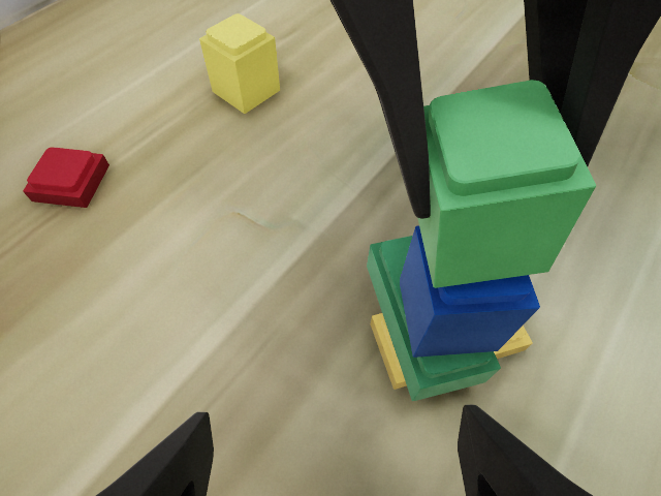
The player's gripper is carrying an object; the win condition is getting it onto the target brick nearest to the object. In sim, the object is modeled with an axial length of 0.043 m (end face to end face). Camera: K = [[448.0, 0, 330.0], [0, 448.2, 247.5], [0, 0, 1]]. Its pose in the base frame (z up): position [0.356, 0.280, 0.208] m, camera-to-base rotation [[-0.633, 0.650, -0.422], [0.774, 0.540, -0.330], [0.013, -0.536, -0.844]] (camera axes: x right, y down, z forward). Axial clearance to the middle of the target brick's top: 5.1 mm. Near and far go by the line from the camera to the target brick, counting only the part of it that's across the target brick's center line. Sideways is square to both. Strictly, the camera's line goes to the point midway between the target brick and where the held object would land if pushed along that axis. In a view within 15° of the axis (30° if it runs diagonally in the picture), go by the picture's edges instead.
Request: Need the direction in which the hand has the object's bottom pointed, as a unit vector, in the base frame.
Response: [-0.12, 0.12, -0.99]
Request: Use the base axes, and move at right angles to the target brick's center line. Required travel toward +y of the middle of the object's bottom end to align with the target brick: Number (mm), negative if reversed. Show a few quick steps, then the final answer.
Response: Move to the right ≈ 3.8 mm, along [-0.12, 0.99, 0.00]
Move away from the viewer ≈ -3.1 mm, along [-0.99, -0.12, 0.00]
y: 3.8 × 0.99 + -3.1 × -0.12 = 4.1 mm
=> 4.1
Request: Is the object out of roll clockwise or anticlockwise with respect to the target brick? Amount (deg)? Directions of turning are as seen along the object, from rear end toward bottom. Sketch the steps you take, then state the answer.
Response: Across its bottom, its midline runs from (422, 242) to (531, 225)
Matched to the target brick, that would run from (422, 241) to (531, 226)
So it's rolled about 0°
=> 0 degrees
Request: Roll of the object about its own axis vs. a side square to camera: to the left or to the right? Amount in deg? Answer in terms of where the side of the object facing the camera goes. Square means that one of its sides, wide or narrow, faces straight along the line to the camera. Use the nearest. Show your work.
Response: Across its bottom, its midline runs from (422, 242) to (531, 225)
Square to the camera, that would run from (423, 223) to (533, 245)
So it's rolled about 24° to the right
=> right, 24 degrees
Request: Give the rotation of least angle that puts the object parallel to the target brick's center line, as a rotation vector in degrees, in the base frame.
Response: [-7, -7, 0]
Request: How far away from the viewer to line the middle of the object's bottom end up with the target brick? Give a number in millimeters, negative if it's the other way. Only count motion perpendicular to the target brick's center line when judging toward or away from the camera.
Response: -3.1
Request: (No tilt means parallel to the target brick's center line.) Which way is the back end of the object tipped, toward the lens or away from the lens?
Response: Toward the lens
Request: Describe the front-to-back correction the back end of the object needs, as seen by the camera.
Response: Leaning away from the camera
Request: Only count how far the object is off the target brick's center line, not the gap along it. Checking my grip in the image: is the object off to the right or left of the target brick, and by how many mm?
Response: Left, 3.8 mm
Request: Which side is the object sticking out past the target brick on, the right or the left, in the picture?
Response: left
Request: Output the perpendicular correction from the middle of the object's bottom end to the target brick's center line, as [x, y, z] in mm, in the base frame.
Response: [2.6, 4.2, 0.0]
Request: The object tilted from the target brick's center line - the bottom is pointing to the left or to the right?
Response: right
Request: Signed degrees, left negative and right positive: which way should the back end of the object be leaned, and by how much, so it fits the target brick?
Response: +7°
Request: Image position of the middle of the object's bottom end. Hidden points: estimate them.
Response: (476, 234)
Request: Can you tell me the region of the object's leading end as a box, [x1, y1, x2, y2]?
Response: [413, 184, 549, 289]
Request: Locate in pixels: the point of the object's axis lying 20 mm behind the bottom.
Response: (485, 192)
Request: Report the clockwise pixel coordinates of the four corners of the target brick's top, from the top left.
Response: (427, 222), (509, 218), (536, 293), (445, 299)
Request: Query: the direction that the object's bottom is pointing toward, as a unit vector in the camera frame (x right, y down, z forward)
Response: [0.15, 0.51, 0.85]
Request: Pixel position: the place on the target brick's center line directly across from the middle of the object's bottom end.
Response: (484, 247)
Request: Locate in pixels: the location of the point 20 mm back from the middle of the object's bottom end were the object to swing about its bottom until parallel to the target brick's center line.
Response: (498, 190)
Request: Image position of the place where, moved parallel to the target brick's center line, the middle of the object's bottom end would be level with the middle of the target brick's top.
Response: (471, 243)
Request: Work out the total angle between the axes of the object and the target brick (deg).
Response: 10 degrees
